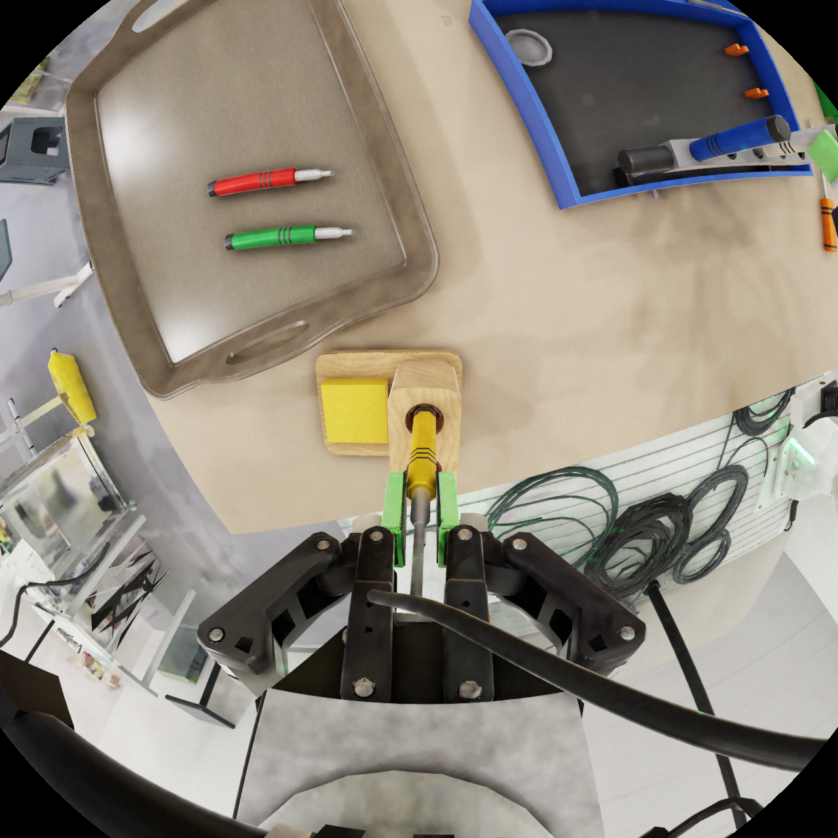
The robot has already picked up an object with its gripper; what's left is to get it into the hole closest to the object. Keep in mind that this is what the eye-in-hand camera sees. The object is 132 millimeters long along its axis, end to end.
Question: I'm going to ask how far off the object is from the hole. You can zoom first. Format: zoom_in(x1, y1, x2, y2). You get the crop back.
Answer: zoom_in(370, 380, 470, 480)
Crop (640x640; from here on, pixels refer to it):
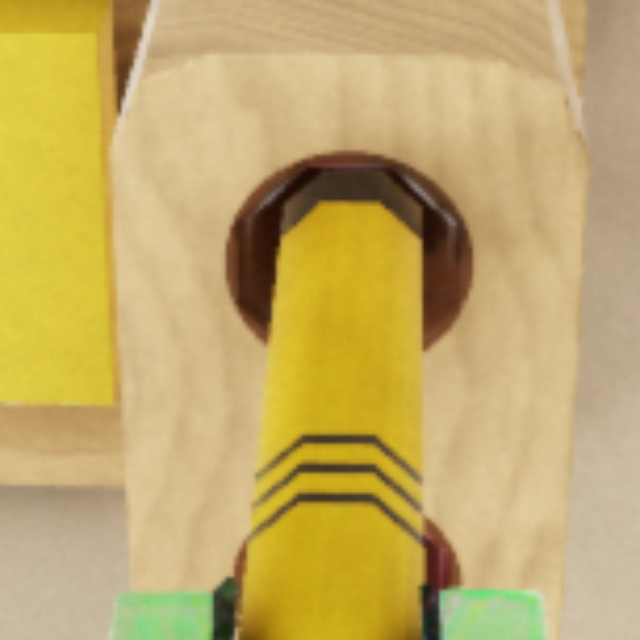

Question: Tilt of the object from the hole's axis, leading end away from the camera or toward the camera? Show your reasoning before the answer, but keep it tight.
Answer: If it were straight, the object would be seen about 25° from end-on
It's seen about 27° from end-on
Its rear end leans 27 - 25 = 2° away from the camera, so its leading end points toward the camera
=> toward

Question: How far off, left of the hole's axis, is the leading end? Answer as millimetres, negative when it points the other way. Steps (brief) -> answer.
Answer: Leading end at [352, 226], hole at [349, 265]
Gap along the axis ≈ 2.1 mm
Pushed straight in, it lands at [352, 216]
Its miss has a component of 2.2 px right
Scale that way ≈ 10.28 px/mm
Offset = 2.2 / 10.28 = 0.2 mm
=> -0.2

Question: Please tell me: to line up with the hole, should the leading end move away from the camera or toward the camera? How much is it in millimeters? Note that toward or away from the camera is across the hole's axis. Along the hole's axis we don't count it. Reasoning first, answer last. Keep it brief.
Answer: Leading end at [352, 226], hole at [349, 265]
Gap along the axis ≈ 2.1 mm
Pushed straight in, it lands at [352, 216]
Its miss has a component of 48.9 px toward the camera
Scale that way ≈ 9.26 px/mm
Offset = 48.9 / 9.26 = 5.3 mm
=> 5.3 mm away
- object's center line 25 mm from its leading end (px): [346, 358]
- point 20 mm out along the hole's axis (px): [345, 364]
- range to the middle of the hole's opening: 22.4 cm
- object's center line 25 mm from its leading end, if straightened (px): [348, 350]
